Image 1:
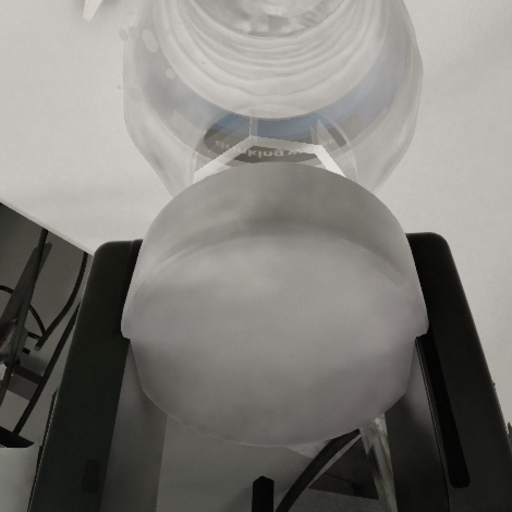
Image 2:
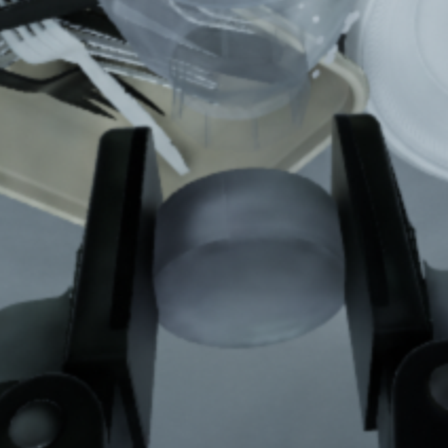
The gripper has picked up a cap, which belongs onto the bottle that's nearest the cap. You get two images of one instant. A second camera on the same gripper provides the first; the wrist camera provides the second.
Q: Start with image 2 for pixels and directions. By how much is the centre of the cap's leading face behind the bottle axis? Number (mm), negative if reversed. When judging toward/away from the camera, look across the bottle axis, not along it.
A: +5.3

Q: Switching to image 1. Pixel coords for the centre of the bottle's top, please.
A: (273, 213)

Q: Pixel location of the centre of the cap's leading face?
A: (275, 278)

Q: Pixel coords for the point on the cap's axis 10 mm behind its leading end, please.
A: (274, 342)

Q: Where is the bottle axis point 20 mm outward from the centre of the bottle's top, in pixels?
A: (273, 309)

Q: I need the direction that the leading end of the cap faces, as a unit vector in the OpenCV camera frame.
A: [0.08, -0.51, 0.86]

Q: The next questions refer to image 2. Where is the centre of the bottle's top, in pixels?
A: (240, 106)

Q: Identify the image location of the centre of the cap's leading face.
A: (246, 227)

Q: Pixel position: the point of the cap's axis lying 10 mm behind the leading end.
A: (250, 285)

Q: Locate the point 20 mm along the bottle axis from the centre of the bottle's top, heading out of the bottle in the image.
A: (246, 201)

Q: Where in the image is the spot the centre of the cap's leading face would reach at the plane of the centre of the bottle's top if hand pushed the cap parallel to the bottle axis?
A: (240, 127)

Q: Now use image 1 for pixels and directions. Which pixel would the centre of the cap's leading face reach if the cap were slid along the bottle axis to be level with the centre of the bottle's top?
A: (274, 179)

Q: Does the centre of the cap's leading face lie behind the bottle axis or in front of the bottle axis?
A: In front

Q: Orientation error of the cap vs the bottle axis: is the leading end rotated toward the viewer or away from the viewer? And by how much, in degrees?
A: 0 degrees
